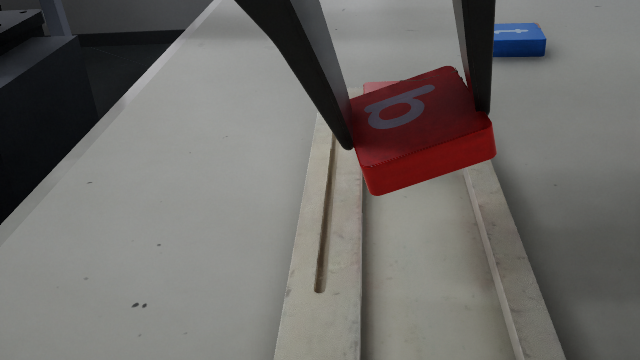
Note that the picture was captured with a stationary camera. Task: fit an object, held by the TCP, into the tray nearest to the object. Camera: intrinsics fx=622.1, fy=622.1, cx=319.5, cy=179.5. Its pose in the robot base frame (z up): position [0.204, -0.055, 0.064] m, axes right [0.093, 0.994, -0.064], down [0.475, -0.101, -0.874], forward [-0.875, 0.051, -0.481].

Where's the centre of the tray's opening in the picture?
[423, 234]
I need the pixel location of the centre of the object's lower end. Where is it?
[417, 141]
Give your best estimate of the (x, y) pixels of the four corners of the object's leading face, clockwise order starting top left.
[348, 128], [457, 91], [500, 157], [371, 199]
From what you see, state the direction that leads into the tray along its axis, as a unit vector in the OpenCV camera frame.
[0.06, 0.87, 0.48]
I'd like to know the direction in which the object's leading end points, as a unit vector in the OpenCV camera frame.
[0.30, 0.74, 0.60]
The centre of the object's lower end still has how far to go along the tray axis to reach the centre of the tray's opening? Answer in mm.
28 mm
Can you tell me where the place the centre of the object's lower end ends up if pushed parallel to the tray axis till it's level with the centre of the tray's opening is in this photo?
[416, 234]
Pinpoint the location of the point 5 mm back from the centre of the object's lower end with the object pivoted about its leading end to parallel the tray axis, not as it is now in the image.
[418, 123]
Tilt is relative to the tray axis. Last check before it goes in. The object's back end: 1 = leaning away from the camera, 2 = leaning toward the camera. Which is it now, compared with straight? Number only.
2
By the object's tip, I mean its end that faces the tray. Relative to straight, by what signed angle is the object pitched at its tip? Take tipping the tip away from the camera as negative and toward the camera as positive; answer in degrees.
-12°
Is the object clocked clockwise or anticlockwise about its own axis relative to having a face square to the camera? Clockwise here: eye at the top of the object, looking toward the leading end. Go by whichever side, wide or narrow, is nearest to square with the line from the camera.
anticlockwise
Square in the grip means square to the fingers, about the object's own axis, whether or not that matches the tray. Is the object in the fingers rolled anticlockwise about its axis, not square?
yes
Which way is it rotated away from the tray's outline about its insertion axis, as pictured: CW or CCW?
CCW
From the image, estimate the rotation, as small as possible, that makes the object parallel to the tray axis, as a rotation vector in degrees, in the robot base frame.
[-15, -9, 0]
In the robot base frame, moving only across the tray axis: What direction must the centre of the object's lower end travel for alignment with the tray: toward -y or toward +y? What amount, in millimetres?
+y, 2 mm
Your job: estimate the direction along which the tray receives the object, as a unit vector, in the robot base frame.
[0.00, 0.00, -1.00]
